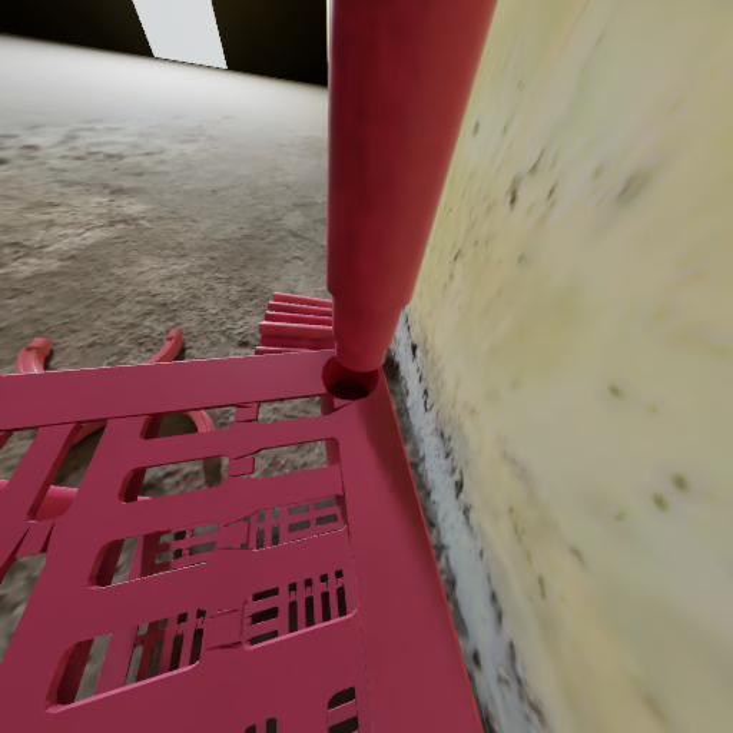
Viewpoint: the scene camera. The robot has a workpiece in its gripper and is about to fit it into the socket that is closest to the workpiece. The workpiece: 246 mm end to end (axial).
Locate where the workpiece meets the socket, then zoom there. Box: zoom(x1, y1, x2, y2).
zoom(230, 90, 620, 480)
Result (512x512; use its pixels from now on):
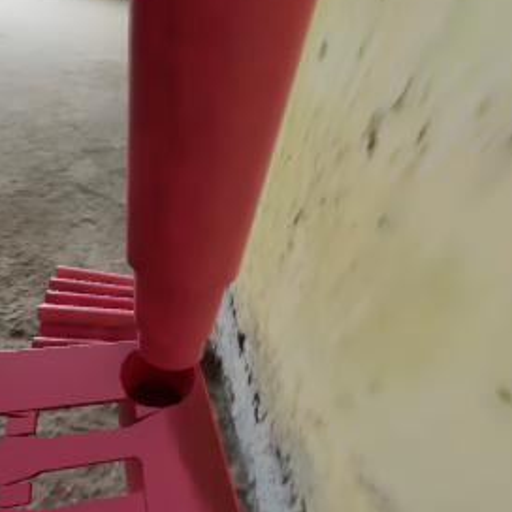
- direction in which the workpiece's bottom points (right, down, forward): [-0.13, 0.73, 0.67]
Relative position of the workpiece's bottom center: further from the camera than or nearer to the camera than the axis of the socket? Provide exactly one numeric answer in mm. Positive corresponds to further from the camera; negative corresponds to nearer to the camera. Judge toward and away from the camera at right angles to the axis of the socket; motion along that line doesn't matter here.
+4.5
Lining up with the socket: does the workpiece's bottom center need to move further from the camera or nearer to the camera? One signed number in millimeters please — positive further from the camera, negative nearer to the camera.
-4.5
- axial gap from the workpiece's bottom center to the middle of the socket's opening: 7.2 mm
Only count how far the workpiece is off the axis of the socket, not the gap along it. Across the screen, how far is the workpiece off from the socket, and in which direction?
2.4 mm to the right
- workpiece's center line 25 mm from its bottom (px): [183, 259]
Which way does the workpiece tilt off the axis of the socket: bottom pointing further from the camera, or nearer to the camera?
nearer
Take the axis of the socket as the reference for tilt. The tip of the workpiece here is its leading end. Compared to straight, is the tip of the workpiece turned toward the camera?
Yes
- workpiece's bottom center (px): [170, 347]
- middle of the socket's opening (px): [158, 374]
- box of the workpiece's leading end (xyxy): [137, 327, 202, 370]
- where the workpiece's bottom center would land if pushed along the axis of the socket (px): [168, 362]
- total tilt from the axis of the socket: 13 degrees
